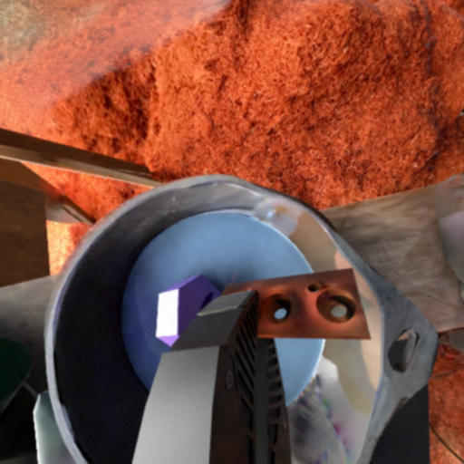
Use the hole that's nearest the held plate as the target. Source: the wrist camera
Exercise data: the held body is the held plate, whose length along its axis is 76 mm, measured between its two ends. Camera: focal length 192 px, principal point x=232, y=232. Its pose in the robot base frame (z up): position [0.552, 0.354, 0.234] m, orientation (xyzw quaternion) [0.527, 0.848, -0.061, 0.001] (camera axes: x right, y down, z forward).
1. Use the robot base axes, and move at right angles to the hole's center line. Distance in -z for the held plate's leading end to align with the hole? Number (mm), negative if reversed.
15.3
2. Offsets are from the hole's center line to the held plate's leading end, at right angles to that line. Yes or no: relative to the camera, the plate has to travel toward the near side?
No
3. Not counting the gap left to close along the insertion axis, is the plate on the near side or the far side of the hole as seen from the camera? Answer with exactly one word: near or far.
near
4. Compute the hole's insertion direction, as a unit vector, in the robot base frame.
[0.62, -0.64, -0.46]
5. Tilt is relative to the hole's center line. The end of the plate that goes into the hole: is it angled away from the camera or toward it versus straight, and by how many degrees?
Toward the camera, 3°
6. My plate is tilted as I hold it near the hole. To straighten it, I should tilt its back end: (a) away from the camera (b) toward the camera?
b
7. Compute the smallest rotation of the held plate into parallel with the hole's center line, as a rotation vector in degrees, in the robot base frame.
[3, -1, 5]
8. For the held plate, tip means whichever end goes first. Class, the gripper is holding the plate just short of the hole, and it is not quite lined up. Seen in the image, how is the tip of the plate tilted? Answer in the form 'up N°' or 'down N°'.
up 5°
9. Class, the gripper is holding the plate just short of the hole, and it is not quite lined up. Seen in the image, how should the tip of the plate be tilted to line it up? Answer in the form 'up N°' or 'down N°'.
down 5°
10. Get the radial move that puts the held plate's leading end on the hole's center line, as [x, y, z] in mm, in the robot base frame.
[-0.7, 10.3, -15.3]
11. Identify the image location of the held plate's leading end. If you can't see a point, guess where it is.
x=220, y=305
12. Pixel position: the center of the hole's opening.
x=203, y=310
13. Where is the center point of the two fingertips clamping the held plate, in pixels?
x=240, y=304
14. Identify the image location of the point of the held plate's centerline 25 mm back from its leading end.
x=256, y=302
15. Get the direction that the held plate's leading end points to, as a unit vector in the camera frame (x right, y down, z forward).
[-0.85, 0.23, 0.47]
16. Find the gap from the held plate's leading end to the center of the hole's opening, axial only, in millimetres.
31.3
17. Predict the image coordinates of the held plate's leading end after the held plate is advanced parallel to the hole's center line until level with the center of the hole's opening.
x=185, y=311
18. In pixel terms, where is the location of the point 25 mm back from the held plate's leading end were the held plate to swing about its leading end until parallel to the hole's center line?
x=255, y=299
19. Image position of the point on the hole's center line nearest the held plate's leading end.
x=236, y=305
